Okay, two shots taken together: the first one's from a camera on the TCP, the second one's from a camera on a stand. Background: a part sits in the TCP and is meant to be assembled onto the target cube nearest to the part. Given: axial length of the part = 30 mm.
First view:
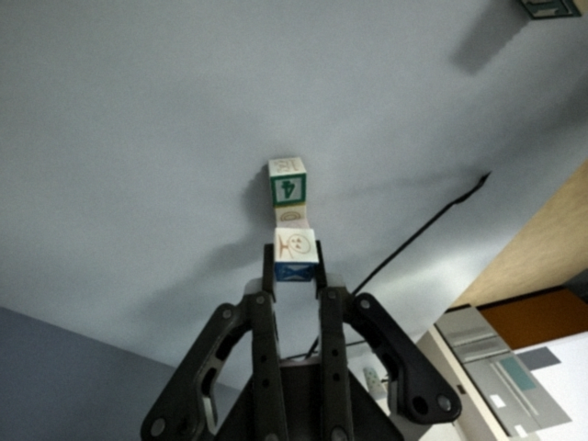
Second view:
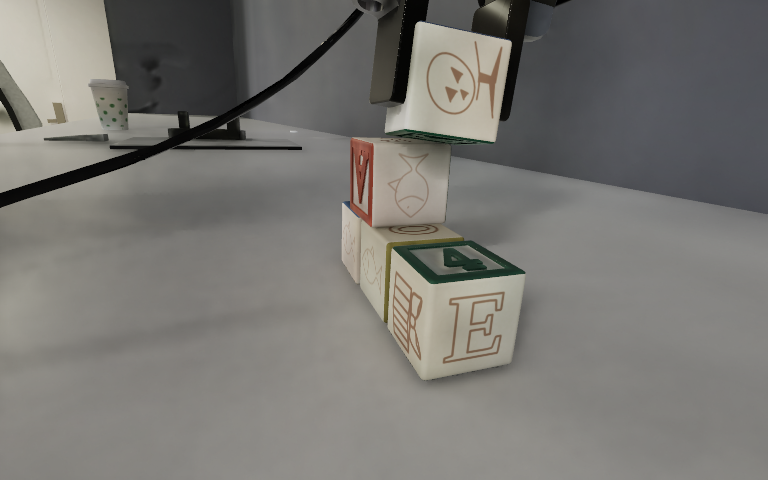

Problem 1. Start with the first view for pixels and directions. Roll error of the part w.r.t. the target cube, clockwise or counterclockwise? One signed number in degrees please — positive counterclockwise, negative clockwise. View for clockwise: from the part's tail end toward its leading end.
-8
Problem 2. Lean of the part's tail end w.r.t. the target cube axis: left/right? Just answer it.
Left
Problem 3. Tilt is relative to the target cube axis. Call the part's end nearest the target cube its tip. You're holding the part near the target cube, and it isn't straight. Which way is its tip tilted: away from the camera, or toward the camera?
toward
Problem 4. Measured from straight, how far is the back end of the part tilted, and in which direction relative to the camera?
4°, away from the camera
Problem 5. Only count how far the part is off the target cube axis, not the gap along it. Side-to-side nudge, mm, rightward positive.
4 mm
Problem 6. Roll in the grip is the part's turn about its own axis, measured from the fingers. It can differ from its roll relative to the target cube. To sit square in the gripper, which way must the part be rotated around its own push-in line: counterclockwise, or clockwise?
It must be rotated counterclockwise, by 9 degrees.
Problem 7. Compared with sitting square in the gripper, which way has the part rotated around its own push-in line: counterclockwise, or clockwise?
It has rotated clockwise, by 9 degrees.
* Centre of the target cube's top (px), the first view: (290, 213)
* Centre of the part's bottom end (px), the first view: (292, 239)
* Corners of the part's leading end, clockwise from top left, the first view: (274, 226), (313, 228), (307, 250), (273, 249)
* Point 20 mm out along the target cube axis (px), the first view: (294, 227)
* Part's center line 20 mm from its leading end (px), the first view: (293, 260)
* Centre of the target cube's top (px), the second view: (418, 233)
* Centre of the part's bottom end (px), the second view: (435, 139)
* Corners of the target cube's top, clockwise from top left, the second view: (371, 229), (445, 224), (466, 236), (386, 242)
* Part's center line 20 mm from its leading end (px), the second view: (444, 76)
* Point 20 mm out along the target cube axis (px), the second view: (422, 177)
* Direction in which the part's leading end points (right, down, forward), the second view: [-0.12, 0.97, 0.19]
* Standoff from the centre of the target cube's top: 33 mm
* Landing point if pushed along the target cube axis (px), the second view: (428, 232)
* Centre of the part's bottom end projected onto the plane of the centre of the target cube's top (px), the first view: (286, 213)
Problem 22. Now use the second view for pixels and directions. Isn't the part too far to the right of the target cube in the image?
Yes
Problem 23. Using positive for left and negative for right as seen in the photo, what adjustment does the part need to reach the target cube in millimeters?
+4 mm
